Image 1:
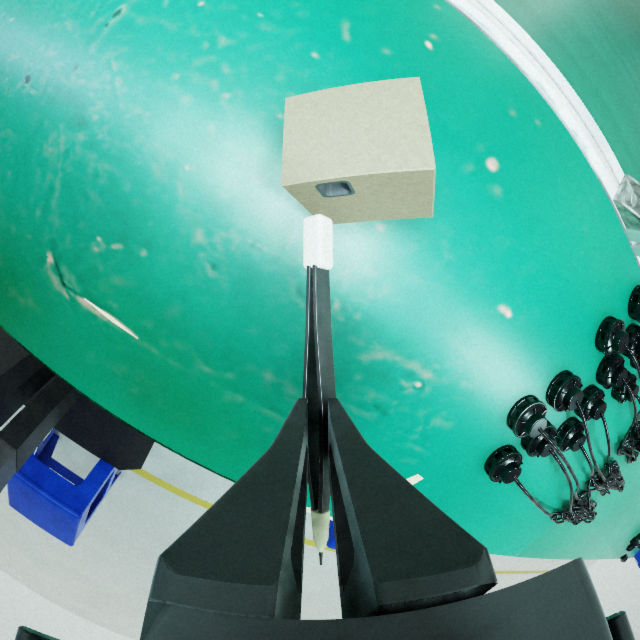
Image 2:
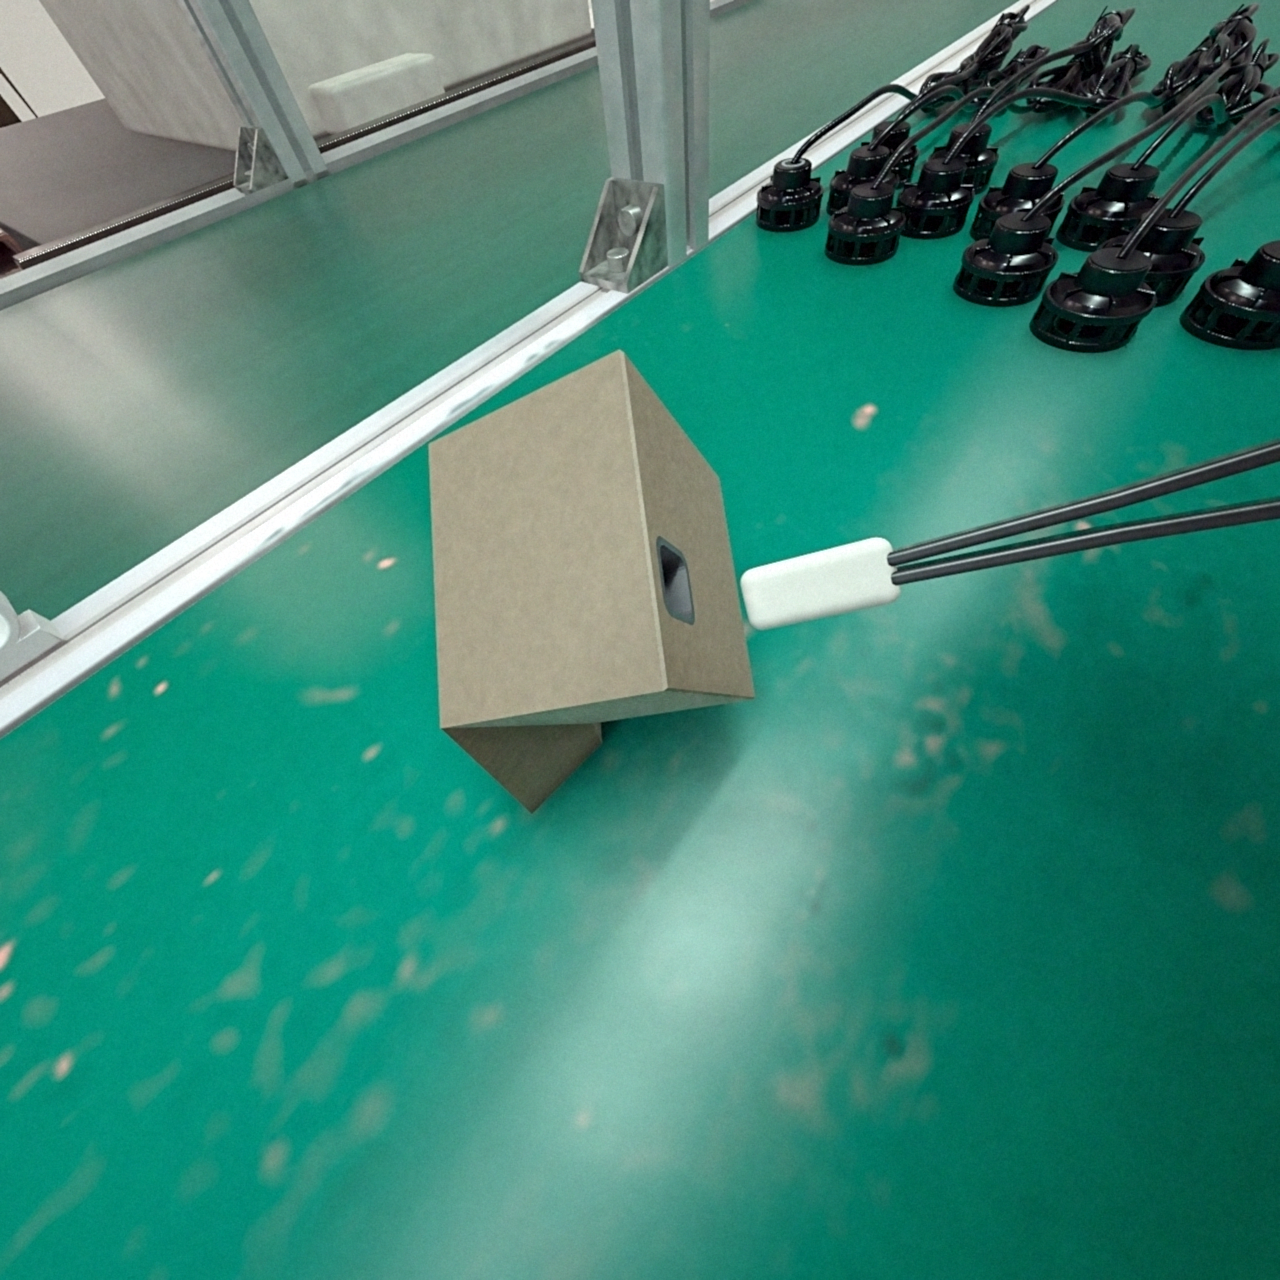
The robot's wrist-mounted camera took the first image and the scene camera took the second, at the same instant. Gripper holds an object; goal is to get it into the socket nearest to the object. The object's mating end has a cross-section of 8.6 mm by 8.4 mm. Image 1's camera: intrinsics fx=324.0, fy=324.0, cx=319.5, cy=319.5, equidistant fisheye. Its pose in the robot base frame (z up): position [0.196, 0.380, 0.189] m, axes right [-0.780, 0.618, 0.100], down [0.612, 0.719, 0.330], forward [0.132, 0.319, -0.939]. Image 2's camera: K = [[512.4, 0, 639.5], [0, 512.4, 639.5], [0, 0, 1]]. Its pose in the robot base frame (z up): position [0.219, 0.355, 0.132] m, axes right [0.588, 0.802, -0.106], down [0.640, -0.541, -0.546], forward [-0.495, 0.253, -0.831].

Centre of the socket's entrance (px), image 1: [335, 189]
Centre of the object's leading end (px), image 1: [317, 217]
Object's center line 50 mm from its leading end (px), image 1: [318, 359]
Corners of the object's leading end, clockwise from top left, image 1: [301, 216], [320, 211], [334, 218], [315, 222]
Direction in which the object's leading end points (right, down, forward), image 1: [-0.01, -1.00, 0.02]
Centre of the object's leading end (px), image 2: [748, 600]
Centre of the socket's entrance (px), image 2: [676, 582]
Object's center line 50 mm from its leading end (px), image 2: [1225, 491]
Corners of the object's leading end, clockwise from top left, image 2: [735, 573], [747, 570], [759, 624], [749, 633]
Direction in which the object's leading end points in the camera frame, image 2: [-0.89, 0.19, 0.41]
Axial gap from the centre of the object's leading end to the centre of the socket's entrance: 11.2 mm
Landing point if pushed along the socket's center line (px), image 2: [676, 617]
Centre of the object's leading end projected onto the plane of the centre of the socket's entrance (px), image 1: [317, 189]
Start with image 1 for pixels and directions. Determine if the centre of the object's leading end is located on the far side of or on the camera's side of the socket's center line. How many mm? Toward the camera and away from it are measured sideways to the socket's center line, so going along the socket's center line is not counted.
Camera's side, 0.4 mm
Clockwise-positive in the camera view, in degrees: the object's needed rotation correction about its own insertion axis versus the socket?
18°
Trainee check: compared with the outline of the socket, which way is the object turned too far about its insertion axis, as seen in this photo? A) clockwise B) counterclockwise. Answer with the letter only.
B
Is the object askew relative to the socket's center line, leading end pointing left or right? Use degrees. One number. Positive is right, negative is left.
0
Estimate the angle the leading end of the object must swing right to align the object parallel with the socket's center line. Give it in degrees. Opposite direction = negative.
0
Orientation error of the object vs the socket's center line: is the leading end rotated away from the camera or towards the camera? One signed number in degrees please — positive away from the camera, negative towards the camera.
-1
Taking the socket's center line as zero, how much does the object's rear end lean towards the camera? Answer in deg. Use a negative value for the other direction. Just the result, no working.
-1
